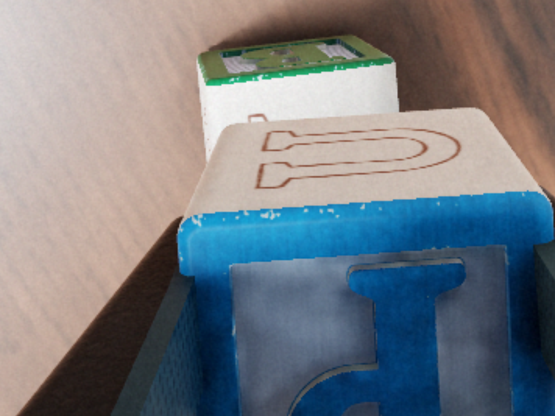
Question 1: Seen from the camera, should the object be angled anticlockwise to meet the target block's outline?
Yes
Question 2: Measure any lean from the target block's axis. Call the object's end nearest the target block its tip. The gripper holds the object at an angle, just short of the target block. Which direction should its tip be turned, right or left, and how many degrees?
Left, 10.8 degrees
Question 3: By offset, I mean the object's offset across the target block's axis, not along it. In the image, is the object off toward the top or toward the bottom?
Top
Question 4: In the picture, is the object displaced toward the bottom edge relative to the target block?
No
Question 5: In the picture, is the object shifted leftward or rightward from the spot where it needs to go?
It's shifted leftward.
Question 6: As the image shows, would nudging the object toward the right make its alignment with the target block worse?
No
